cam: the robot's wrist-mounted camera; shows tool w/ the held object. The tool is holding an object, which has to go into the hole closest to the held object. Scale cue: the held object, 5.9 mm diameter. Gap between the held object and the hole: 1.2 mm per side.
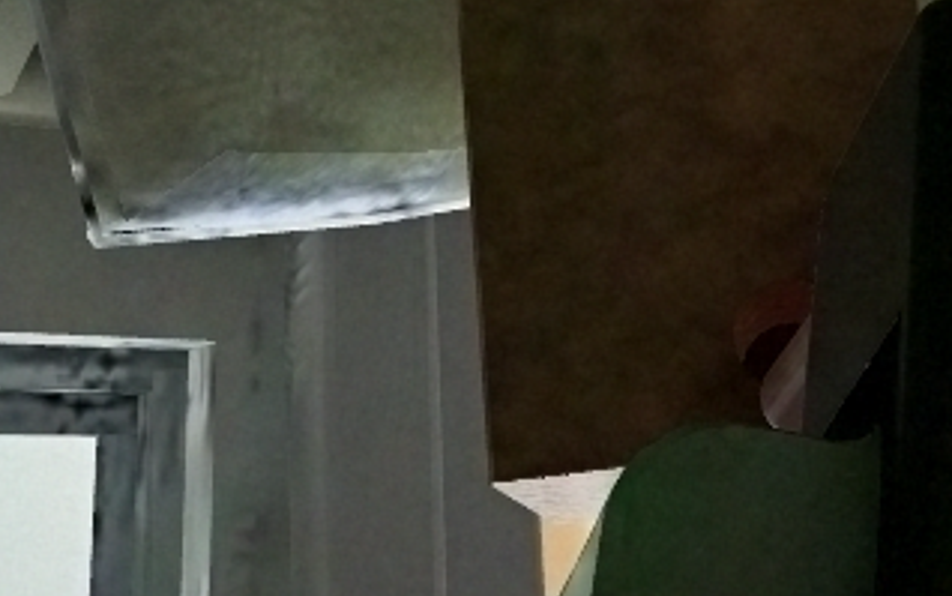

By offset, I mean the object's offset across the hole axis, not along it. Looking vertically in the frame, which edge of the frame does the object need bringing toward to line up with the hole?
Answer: The top edge
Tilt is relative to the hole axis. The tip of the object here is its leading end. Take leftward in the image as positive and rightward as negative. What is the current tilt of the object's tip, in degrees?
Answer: 16°
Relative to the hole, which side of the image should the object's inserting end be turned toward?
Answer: Right
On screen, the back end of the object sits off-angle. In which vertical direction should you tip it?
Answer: Down
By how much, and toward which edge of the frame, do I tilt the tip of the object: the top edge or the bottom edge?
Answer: 14° toward the top edge
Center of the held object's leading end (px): (793, 406)
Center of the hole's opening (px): (790, 334)
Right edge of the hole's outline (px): (846, 334)
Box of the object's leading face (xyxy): [754, 368, 831, 445]
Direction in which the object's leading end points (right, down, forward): [-0.28, 0.54, 0.79]
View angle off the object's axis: 26 degrees
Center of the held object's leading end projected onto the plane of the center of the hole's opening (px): (793, 409)
